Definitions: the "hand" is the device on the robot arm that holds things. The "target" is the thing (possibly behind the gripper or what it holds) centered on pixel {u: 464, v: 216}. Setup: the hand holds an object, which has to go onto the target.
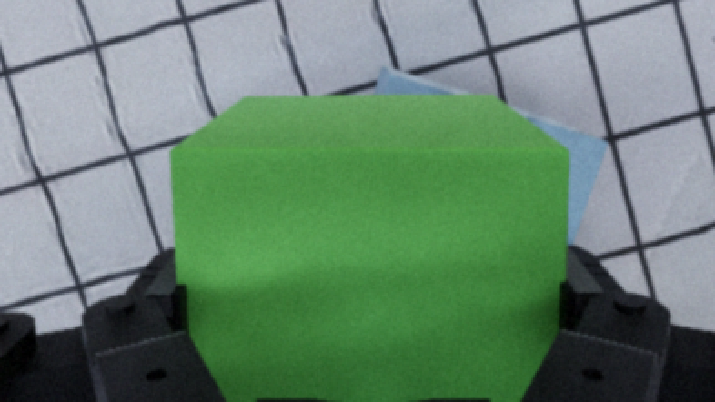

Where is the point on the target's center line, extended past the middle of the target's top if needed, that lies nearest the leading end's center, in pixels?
(469, 224)
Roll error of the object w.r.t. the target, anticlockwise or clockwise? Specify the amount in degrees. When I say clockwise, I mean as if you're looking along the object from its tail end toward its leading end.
18 deg anticlockwise
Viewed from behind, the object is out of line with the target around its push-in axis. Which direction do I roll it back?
Clockwise
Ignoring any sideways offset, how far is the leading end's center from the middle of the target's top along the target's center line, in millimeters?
8.6 mm
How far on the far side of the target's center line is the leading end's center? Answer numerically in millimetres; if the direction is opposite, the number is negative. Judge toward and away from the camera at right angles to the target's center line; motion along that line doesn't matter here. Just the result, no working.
-12.7
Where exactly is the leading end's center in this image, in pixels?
(369, 212)
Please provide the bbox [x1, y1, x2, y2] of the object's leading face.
[243, 92, 493, 325]
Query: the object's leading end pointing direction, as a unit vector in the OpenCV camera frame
[0.03, -0.13, 0.99]
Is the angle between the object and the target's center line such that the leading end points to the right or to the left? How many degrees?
2 deg right
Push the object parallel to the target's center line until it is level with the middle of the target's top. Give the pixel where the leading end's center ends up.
(368, 205)
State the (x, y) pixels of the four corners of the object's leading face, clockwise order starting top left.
(243, 95), (493, 92), (490, 325), (252, 325)
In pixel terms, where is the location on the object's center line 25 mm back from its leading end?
(369, 244)
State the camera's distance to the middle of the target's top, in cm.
20.4 cm
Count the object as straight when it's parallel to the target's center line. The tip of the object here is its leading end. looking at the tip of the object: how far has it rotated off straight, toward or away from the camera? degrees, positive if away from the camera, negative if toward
-3°
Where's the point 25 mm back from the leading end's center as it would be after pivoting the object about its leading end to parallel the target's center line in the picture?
(371, 239)
